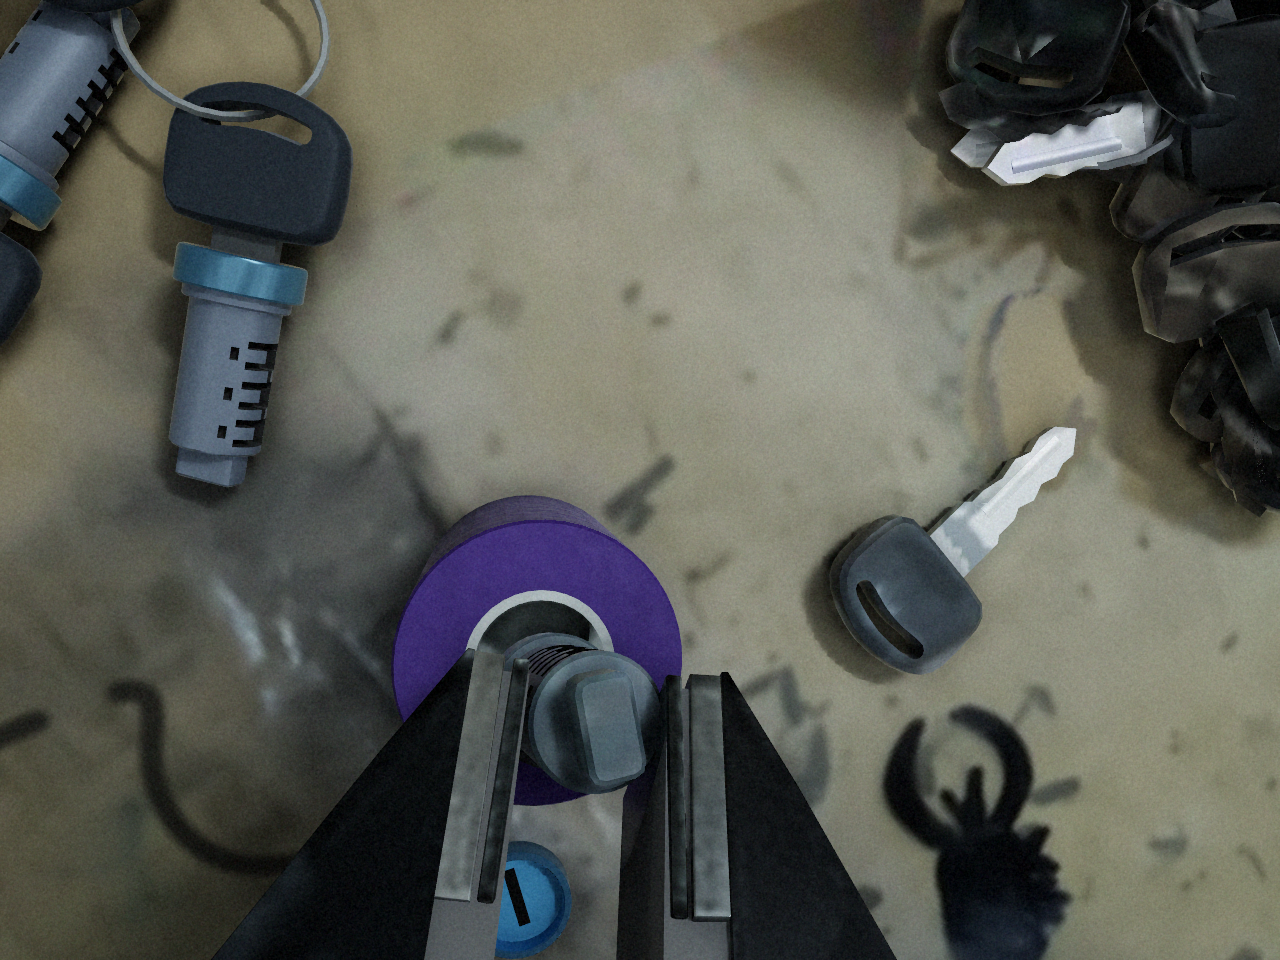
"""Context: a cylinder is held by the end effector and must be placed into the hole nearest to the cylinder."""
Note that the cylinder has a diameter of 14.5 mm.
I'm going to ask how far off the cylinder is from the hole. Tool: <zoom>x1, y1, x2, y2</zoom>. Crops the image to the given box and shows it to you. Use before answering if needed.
<zoom>330, 540, 730, 940</zoom>
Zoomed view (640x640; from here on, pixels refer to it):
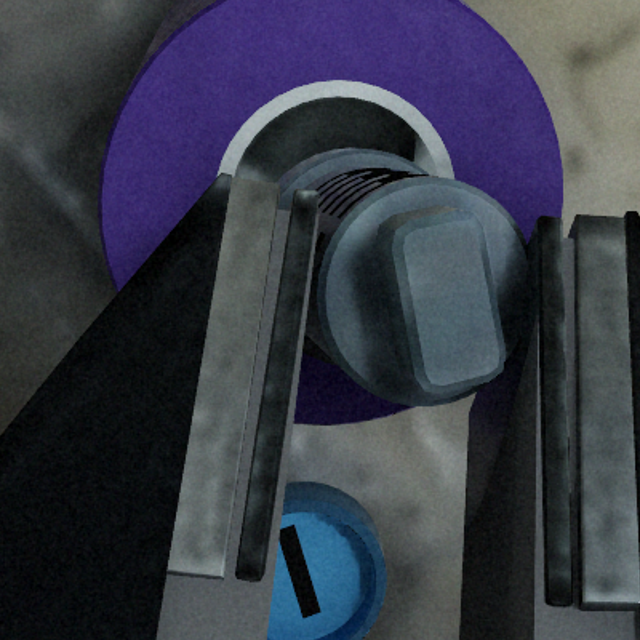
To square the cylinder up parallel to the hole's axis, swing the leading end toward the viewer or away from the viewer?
toward
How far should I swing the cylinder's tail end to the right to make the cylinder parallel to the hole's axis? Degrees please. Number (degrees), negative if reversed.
-9
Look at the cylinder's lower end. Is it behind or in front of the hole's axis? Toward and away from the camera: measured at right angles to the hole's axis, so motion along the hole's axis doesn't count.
behind
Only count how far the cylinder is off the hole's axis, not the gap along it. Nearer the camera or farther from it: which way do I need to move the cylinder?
Nearer the camera.
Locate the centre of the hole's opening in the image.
(336, 200)
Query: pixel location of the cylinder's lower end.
(349, 251)
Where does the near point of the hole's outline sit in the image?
(316, 98)
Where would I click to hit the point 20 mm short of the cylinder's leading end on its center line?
(407, 280)
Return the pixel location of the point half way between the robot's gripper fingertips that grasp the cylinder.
(401, 354)
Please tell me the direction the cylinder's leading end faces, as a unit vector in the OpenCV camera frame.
[-0.26, 0.13, 0.96]
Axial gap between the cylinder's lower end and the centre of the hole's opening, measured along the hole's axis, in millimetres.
Can't tell exactly from nearly end-on: about 0 to 6 mm. A look from the side would help.
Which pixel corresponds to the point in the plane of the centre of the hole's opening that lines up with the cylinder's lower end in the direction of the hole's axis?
(346, 236)
